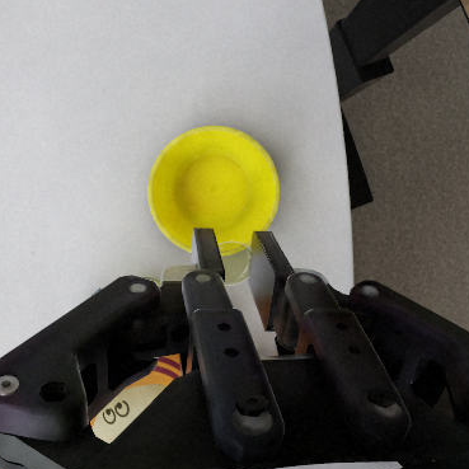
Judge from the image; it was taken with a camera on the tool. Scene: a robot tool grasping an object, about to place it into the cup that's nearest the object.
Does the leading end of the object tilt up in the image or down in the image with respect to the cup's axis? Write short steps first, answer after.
Leading end at (228, 260)
10 mm back along its center line: (231, 276)
If it were straight, that would be at (229, 265)
The difference has a component of 11.0 px down in the image
At about 2.67 px/mm, that's 11.0 / 2.67 = 4.1 mm
Its tail end leans asin(4.1 / 10) = 24° that way, so its leading end points up in the image
Answer: up
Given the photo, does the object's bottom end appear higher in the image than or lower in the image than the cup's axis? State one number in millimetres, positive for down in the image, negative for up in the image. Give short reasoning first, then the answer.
Leading end at (228, 260), cup at (213, 191)
Gap along the axis ≈ 26.8 mm
Pushed straight in, it lands at (226, 248)
Its miss has a component of 57.0 px down in the image
Scale that way ≈ 2.26 px/mm
Offset = 57.0 / 2.26 = 25.2 mm
Answer: 25.2
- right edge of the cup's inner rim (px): (275, 192)
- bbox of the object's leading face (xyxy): [203, 239, 253, 280]
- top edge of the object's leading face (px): (230, 239)
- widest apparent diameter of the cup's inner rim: 123 px
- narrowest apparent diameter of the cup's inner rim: 121 px
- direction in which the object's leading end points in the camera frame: [0.01, -0.53, 0.85]
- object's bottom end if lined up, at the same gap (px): (214, 194)
